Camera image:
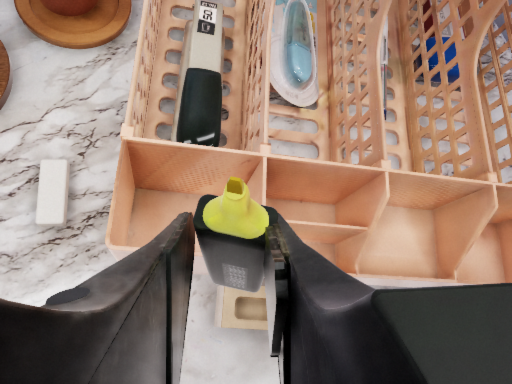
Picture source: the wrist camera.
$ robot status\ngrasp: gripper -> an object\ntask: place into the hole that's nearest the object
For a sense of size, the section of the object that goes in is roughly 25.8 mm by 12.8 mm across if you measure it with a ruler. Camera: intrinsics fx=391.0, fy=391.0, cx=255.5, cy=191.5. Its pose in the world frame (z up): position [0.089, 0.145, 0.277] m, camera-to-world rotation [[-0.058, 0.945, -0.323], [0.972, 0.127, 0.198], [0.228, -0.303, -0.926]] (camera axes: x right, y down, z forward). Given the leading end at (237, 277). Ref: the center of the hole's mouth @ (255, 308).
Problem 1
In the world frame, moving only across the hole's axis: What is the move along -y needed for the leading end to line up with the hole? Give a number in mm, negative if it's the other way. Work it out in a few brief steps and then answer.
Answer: Move right ≈ 24.5 mm, along [-0.06, 1.00, 0.00]
Move down in the image ≈ 13.1 mm, along [1.00, 0.06, 0.00]
y: 24.5 × 1.0 + 13.1 × 0.06 = 25.3 mm
So: -25.3

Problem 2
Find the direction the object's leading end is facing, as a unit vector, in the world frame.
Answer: [0.16, 0.20, -0.97]

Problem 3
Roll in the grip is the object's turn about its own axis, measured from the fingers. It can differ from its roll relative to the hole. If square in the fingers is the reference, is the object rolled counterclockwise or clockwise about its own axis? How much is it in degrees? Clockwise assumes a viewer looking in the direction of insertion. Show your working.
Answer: Across its leading end, its midline runs from (213, 272) to (260, 282)
Square in the fingers, that would run from (212, 277) to (261, 277)
So it's rolled about 13° clockwise
So: Clockwise, 13°

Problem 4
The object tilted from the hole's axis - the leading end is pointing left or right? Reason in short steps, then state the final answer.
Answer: Leading end at (237, 277)
50 mm back along its center line: (236, 242)
If it were straight, that would be at (261, 264)
The difference has a component of 24.0 px left
At about 2.55 px/mm, that's 24.0 / 2.55 = 9.4 mm
Its rear end leans asin(9.4 / 50) = 11° that way, so its leading end points right
So: Right

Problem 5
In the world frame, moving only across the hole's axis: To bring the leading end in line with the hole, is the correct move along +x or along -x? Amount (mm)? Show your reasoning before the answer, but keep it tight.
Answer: Move right ≈ 24.5 mm, along [-0.06, 1.00, 0.00]
Move down in the image ≈ 13.1 mm, along [1.00, 0.06, 0.00]
x: 24.5 × -0.06 + 13.1 × 1.0 = 11.6 mm
So: +x, 11.6 mm

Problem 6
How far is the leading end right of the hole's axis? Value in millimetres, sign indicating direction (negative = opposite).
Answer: -24.5

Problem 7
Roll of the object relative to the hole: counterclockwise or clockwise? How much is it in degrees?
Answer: Clockwise, 10°

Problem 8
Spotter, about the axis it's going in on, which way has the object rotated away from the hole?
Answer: Clockwise

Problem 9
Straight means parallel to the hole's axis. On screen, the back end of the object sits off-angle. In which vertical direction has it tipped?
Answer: Up

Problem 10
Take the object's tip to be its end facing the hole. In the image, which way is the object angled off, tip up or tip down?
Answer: Tip down

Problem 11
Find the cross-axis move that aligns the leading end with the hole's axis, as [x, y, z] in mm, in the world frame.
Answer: [11.6, 25.2, 0.0]

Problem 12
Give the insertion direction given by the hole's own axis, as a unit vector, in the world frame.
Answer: [0.00, 0.00, -1.00]

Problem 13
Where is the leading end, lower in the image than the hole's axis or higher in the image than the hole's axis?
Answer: Higher

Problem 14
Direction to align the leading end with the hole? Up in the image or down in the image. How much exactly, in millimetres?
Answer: Down, 13.1 mm

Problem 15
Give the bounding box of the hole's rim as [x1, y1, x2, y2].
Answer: [233, 296, 275, 321]

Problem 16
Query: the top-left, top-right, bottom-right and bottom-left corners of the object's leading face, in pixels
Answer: (216, 261), (263, 271), (258, 294), (210, 284)

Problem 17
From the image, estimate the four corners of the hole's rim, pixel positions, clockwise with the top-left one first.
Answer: (235, 296), (275, 299), (274, 321), (233, 318)

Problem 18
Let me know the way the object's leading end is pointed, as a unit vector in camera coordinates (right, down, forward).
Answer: [-0.04, 0.47, 0.88]

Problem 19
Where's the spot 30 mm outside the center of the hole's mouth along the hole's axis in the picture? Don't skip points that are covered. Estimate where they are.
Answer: (266, 307)

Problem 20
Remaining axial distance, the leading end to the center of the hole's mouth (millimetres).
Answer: Hard to tell from nearly end-on: probably 53 to 81 mm. A side view would help.

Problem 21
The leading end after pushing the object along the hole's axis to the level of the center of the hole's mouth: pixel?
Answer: (218, 287)
